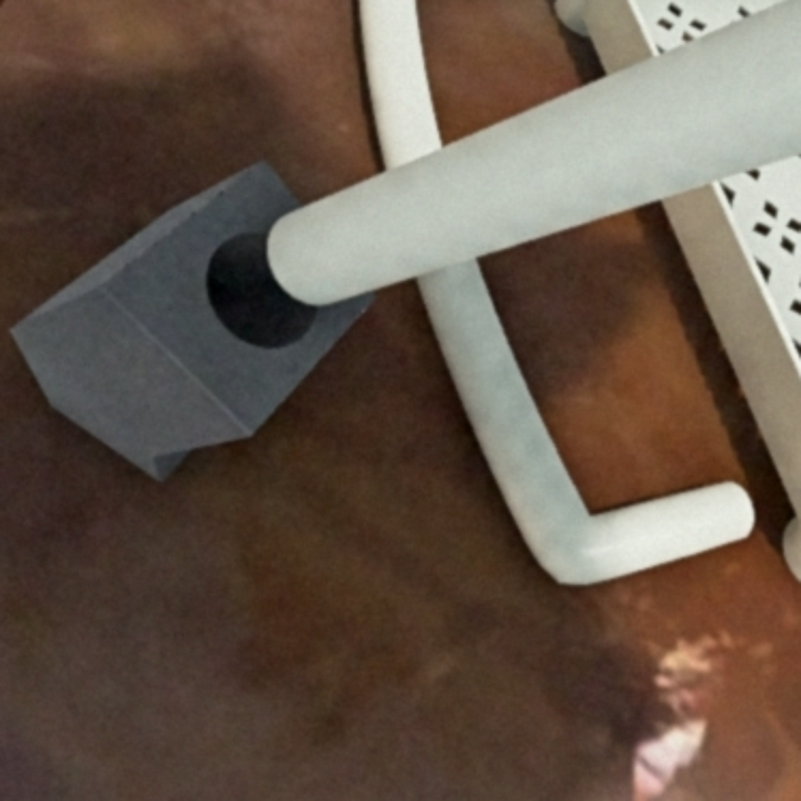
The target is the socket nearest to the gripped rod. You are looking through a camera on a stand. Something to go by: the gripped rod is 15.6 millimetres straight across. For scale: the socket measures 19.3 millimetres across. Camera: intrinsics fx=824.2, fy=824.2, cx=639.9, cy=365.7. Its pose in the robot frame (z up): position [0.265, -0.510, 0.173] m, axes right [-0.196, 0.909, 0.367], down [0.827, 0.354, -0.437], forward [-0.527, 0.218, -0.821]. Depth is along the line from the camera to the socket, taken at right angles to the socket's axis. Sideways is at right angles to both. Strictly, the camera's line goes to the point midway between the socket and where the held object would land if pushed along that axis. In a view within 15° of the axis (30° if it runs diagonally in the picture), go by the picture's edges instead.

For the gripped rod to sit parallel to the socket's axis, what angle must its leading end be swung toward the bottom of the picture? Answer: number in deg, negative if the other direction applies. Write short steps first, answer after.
Leading end at (310, 258)
50 mm back along its center line: (540, 173)
If it were straight, that would be at (536, 169)
The difference has a component of 5.3 px toward the bottom of the picture
At about 7.86 px/mm, that's 5.3 / 7.86 = 0.7 mm
Its back end leans asin(0.7 / 50) = 1° that way, so its leading end points toward the top of the picture
So: 1
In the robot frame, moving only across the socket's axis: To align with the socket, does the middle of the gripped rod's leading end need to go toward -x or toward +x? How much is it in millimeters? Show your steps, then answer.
Move toward the bottom of the picture ≈ 2.1 mm, along [0.55, 0.69, -0.47]
Move further from the camera ≈ -6.6 mm, along [-0.84, 0.45, -0.31]
x: 2.1 × 0.55 + -6.6 × -0.84 = 6.7 mm
So: +x, 6.7 mm
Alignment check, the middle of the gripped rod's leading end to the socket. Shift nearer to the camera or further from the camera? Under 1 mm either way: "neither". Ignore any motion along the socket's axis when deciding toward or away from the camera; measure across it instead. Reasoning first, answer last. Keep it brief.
Leading end at (310, 258), socket at (265, 290)
Gap along the axis ≈ 5.4 mm
Pushed straight in, it lands at (291, 266)
Its miss has a component of 34.5 px further from the camera
Scale that way ≈ 5.24 px/mm
Offset = 34.5 / 5.24 = 6.6 mm
So: Nearer
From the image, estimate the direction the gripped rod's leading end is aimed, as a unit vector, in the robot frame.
[0.00, -0.58, -0.82]
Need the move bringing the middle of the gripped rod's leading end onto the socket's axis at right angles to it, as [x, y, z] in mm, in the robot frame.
[6.7, -1.5, 1.0]
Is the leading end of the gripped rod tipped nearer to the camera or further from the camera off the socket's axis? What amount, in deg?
Nearer, 1°
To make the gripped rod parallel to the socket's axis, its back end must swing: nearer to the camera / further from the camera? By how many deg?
Nearer, 1°
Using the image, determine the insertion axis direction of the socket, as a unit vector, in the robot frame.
[0.00, -0.56, -0.83]
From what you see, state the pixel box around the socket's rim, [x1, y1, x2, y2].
[205, 232, 318, 348]
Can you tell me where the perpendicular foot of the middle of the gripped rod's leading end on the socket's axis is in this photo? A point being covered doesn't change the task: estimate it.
(284, 283)
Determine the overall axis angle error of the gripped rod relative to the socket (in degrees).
1°
